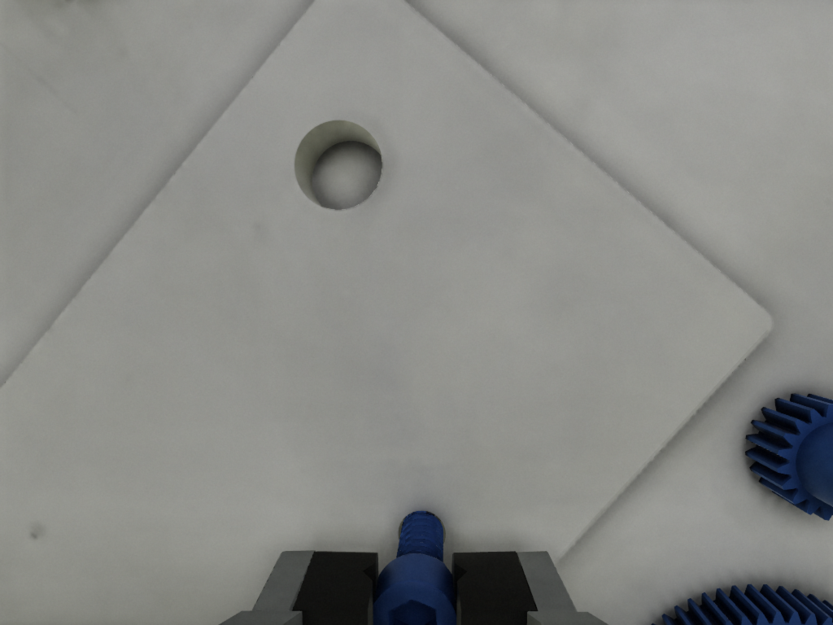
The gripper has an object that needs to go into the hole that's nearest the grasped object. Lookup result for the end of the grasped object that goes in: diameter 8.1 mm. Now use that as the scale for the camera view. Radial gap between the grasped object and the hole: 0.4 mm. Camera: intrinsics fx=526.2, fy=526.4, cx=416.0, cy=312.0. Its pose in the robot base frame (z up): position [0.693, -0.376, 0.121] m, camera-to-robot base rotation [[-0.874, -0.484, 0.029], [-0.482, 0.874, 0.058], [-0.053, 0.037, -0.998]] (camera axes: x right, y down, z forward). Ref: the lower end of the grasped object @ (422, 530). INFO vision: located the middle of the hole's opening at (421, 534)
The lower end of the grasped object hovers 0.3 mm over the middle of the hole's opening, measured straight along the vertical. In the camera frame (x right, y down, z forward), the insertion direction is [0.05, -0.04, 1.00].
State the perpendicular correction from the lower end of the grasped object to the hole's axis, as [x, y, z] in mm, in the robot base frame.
[-0.3, 0.9, 0.0]
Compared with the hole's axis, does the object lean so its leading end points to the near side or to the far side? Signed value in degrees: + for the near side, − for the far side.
+1
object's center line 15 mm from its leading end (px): (418, 573)
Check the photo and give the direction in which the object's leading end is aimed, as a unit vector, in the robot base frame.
[0.01, -0.02, -1.00]
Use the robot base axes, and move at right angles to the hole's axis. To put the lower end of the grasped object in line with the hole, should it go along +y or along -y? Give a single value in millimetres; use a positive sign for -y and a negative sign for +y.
-0.9
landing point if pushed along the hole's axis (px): (422, 529)
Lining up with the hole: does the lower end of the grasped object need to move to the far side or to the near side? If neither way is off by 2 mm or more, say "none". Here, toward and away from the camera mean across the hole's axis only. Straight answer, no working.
none
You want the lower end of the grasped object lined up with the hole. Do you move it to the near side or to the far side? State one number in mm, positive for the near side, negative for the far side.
-0.9
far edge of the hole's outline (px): (419, 557)
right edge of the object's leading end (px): (443, 532)
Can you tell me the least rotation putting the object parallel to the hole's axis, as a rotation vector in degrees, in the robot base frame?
[1, 0, 0]
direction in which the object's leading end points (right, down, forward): [0.06, -0.06, 1.00]
